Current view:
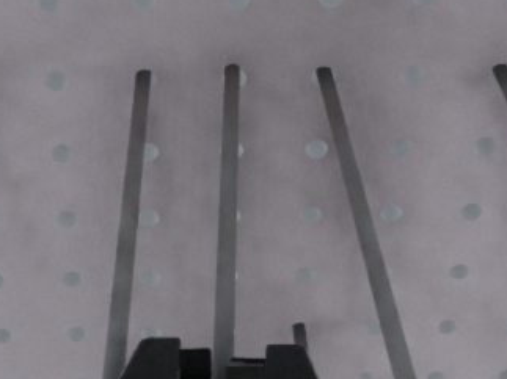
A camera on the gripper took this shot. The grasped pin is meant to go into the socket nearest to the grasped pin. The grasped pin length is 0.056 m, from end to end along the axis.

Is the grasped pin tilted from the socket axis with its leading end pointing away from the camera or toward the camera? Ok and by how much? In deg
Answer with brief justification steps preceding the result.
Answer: Leading end at (232, 67)
30 mm back along its center line: (226, 246)
If it were straight, that would be at (247, 240)
The difference has a component of 4.7 px away from the camera
At about 8.72 px/mm, that's 4.7 / 8.72 = 0.5 mm
Its tail end leans asin(0.5 / 30) = 1° that way, so its leading end points toward the camera
Final answer: toward, 1°
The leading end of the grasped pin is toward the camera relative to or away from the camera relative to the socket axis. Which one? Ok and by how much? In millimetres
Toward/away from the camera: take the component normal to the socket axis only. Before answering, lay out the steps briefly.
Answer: Leading end at (232, 67), socket at (234, 78)
Gap along the axis ≈ 0.4 mm
Pushed straight in, it lands at (232, 65)
Its miss has a component of 12.6 px toward the camera
Scale that way ≈ 7.83 px/mm
Offset = 12.6 / 7.83 = 1.6 mm
Final answer: toward, 1.6 mm
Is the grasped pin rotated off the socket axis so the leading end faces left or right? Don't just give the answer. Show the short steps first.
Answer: Leading end at (232, 67)
30 mm back along its center line: (226, 246)
If it were straight, that would be at (247, 240)
The difference has a component of 20.7 px left
At about 11.34 px/mm, that's 20.7 / 11.34 = 1.8 mm
Its tail end leans asin(1.8 / 30) = 3° that way, so its leading end points right
Final answer: right
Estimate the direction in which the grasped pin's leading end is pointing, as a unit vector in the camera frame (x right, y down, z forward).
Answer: [0.04, -0.63, 0.77]
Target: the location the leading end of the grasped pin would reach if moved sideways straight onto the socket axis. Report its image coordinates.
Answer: (234, 79)
